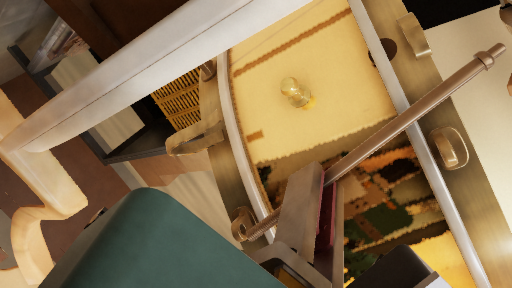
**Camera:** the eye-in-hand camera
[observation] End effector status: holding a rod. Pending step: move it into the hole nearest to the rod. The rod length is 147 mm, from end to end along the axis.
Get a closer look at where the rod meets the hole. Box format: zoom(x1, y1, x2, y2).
zoom(210, 188, 310, 288)
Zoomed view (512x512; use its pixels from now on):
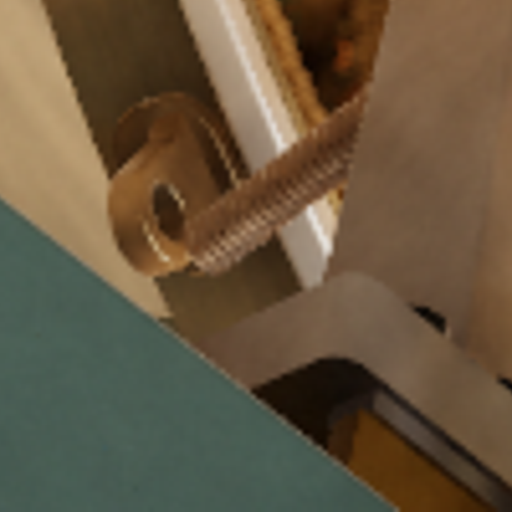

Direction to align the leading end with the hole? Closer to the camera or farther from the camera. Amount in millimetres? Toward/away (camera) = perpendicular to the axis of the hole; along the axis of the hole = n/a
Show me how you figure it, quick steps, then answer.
Leading end at [198, 252], hole at [170, 212]
Gap along the axis ≈ 6.2 mm
Pushed straight in, it lands at [149, 270]
Its miss has a component of 38.2 px closer to the camera
Scale that way ≈ 4.41 px/mm
Offset = 38.2 / 4.41 = 8.7 mm
=> 8.7 mm farther

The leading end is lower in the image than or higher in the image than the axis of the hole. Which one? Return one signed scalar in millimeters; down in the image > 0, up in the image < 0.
5.1
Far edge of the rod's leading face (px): [212, 247]
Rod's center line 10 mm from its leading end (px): [266, 201]
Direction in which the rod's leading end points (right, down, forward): [-0.72, 0.62, 0.33]
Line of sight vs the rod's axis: 61°
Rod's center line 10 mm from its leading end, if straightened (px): [279, 223]
